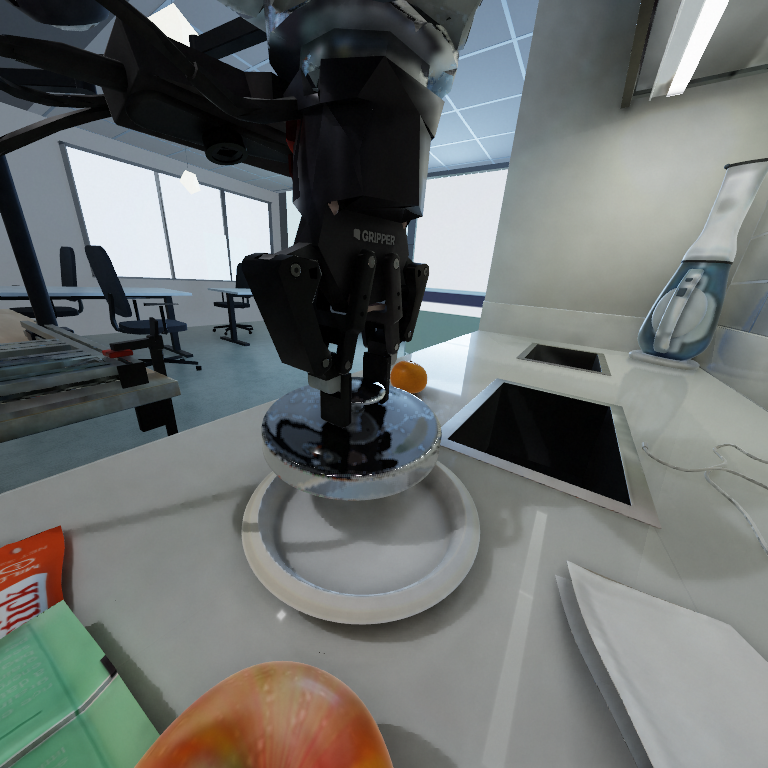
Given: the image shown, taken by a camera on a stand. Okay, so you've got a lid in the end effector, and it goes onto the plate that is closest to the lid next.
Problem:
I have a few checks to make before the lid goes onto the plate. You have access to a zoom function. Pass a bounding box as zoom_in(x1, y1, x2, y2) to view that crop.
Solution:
zoom_in(170, 328, 610, 768)
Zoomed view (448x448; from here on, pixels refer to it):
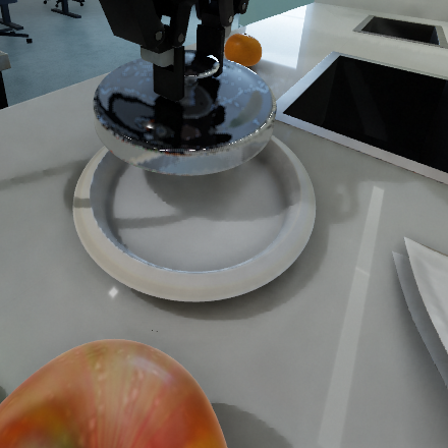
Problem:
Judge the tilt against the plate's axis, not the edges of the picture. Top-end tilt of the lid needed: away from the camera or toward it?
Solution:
The top end needs tilting 5° away from the camera.
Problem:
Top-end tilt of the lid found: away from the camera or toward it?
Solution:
The top end is tilted 5° toward the camera.
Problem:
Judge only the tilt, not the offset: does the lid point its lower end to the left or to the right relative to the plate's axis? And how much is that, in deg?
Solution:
1° left
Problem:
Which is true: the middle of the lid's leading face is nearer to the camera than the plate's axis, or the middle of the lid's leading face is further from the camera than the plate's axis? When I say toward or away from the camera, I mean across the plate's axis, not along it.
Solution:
further
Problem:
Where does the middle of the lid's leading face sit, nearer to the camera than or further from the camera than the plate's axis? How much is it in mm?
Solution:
36.1 mm further
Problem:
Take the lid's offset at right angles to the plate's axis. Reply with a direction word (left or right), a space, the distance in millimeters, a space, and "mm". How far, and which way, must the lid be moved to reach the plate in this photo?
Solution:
right 11.0 mm
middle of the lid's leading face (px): x=187, y=108
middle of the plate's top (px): x=199, y=170
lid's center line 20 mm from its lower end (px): x=188, y=86
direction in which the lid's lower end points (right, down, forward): [-0.09, 0.90, 0.42]
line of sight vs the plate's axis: 49°
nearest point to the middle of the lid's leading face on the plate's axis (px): x=201, y=138
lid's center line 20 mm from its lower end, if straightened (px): x=188, y=84
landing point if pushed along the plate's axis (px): x=186, y=138
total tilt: 6°
